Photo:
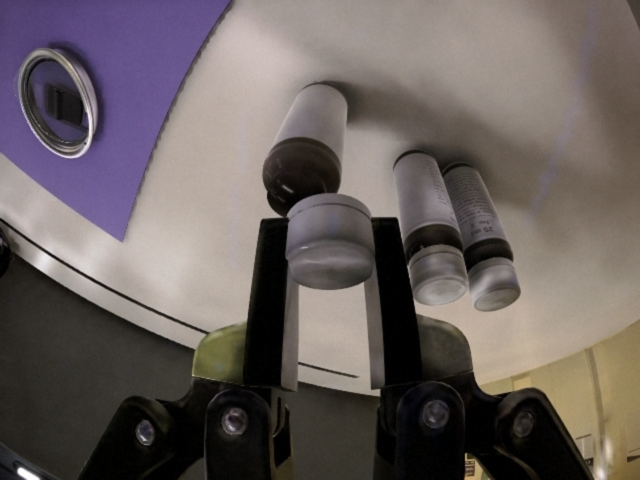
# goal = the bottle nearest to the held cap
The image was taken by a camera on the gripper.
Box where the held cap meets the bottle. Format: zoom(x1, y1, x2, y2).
zoom(190, 70, 450, 330)
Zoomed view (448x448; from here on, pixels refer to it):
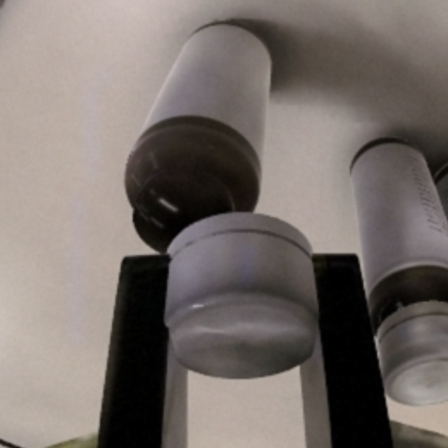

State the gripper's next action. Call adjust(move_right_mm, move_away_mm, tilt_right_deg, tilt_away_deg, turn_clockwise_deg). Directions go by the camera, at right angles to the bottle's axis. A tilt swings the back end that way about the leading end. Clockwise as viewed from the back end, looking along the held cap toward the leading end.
adjust(-9.8, 2.7, -7, -2, 0)

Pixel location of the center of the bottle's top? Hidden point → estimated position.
(181, 225)

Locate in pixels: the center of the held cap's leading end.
(239, 264)

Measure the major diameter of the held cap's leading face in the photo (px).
149 px

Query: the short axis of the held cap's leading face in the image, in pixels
96 px

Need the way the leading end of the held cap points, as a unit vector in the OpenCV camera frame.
[-0.01, -0.80, 0.60]

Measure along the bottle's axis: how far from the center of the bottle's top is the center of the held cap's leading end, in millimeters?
8.6 mm

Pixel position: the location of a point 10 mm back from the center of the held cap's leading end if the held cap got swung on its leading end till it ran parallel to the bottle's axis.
(232, 319)

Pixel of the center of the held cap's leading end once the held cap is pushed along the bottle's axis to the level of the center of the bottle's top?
(244, 224)
